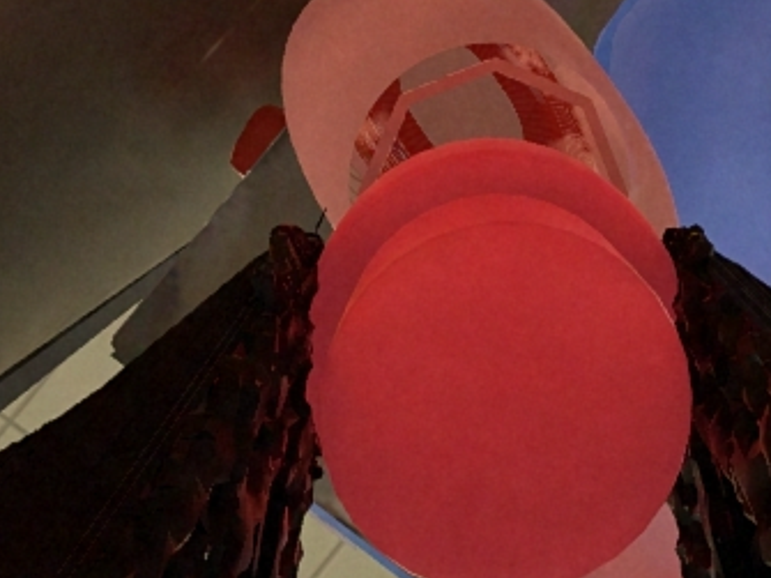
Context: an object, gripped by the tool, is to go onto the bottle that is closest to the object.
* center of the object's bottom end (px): [491, 315]
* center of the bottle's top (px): [494, 192]
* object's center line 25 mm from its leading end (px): [506, 403]
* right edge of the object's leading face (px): [667, 312]
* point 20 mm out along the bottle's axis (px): [506, 224]
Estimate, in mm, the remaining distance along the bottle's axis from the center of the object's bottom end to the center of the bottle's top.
Hard to tell when looking along the axis: roughly 6 to 18 mm. A side view would help.
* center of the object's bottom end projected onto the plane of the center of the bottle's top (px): [486, 290]
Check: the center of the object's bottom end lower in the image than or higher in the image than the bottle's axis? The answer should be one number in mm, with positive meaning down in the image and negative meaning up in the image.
+11.1
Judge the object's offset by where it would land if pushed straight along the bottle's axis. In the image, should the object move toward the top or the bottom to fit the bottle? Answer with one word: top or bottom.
top
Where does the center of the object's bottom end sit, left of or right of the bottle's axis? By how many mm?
left, 0.9 mm
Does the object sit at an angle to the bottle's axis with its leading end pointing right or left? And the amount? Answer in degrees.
0°
